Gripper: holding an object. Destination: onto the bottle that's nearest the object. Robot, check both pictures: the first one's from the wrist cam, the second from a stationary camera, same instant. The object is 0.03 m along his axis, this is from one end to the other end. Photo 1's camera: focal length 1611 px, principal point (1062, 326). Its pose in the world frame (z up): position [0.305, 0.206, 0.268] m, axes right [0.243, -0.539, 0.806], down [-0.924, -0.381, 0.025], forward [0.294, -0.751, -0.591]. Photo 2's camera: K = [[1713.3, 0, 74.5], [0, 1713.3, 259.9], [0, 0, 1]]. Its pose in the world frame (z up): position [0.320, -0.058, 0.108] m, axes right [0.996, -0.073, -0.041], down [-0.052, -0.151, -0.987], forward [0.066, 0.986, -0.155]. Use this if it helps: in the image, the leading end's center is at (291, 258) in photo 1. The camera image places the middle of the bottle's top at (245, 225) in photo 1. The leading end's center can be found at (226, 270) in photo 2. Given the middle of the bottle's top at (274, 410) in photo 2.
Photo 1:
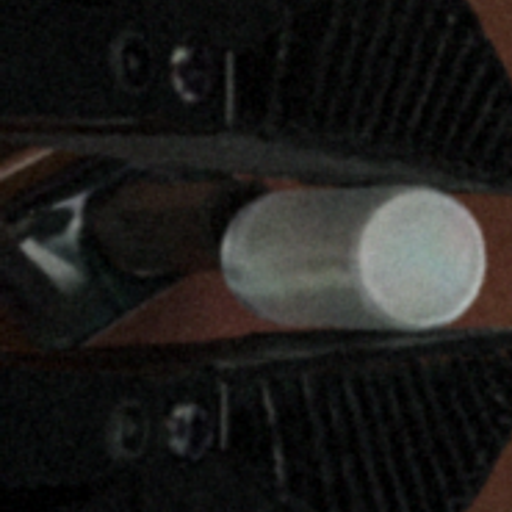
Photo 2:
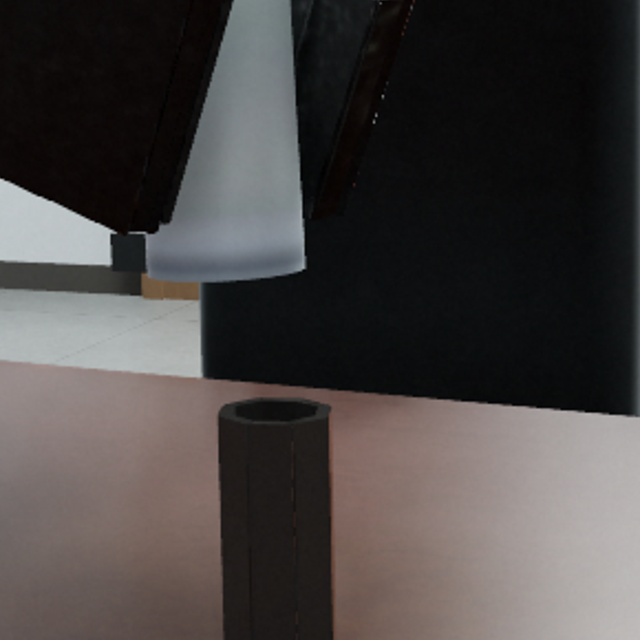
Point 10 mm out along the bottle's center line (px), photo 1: (286, 224)
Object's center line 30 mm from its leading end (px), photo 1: (423, 258)
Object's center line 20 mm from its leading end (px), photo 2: (215, 75)
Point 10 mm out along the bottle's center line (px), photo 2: (272, 316)
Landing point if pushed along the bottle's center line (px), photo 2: (230, 412)
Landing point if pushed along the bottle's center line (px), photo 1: (228, 258)
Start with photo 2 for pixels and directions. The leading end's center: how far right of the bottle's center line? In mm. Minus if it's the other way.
-4.6
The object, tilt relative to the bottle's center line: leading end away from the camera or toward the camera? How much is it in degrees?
Toward, 2°
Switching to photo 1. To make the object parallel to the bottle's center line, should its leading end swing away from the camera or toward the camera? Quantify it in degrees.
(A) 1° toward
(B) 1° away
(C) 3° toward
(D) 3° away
C
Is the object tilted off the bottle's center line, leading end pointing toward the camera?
No
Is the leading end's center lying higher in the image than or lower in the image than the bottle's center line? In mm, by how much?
Lower, 4.1 mm
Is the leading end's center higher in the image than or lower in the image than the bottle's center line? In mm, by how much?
Lower, 4.1 mm
